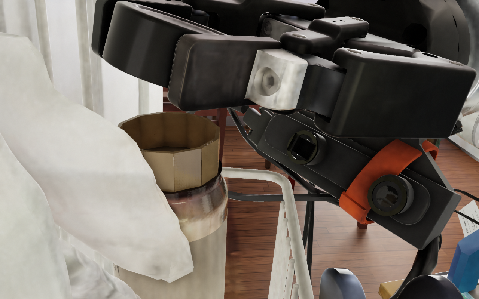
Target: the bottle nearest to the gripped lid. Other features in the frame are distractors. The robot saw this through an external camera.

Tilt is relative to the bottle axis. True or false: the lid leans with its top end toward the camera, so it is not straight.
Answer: False
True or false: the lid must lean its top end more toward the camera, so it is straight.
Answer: True
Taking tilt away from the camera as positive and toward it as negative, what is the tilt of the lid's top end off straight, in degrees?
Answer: +5°
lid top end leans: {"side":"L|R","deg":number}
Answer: {"side":"R","deg":17}
